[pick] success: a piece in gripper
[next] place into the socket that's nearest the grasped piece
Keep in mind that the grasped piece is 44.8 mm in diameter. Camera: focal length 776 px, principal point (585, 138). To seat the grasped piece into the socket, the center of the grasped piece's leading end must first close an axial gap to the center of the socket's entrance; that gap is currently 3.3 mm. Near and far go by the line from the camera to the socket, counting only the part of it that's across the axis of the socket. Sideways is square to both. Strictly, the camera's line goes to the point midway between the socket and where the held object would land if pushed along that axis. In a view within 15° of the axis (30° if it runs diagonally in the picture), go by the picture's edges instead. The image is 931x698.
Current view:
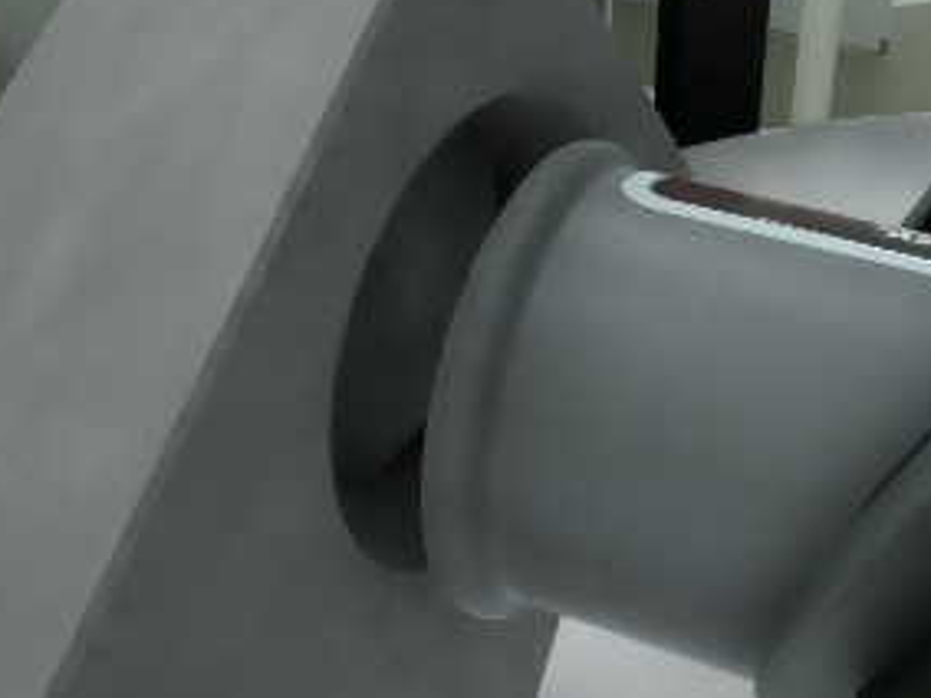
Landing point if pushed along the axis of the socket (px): (516, 348)
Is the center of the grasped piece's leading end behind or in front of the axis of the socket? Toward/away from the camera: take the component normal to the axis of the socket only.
Behind
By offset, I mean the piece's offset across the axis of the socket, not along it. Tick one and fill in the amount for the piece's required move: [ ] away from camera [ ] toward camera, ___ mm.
Toward camera, 4.5 mm
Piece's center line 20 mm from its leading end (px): (741, 417)
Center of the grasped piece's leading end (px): (544, 357)
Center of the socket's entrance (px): (503, 321)
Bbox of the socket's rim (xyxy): [330, 90, 606, 571]
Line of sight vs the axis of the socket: 61.6°
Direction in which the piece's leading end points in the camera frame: [-0.91, -0.16, 0.38]
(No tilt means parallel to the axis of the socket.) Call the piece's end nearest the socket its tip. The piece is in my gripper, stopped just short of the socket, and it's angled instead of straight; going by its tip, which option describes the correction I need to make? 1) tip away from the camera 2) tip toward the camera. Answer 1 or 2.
1
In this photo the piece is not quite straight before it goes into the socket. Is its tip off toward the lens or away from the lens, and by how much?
Toward the lens, 3.2°
